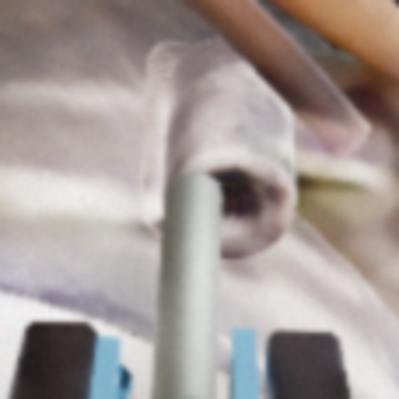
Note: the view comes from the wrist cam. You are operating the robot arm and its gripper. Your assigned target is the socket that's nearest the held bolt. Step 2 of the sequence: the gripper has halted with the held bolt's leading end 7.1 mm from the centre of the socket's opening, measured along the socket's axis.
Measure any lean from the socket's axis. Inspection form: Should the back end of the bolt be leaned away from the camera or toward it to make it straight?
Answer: The back end should be leaned 6° toward the camera.
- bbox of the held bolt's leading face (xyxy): [165, 168, 222, 212]
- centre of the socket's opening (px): (228, 207)
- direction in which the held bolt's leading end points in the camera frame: [0.04, -0.58, 0.81]
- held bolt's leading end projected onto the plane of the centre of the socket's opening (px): (196, 153)

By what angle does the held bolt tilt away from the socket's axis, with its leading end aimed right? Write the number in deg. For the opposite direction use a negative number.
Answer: -1
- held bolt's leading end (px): (193, 190)

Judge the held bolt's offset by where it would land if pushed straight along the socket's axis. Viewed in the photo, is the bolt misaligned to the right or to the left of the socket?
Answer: Left

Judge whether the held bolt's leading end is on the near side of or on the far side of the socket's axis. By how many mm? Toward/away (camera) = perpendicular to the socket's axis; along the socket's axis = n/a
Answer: near side, 6.9 mm
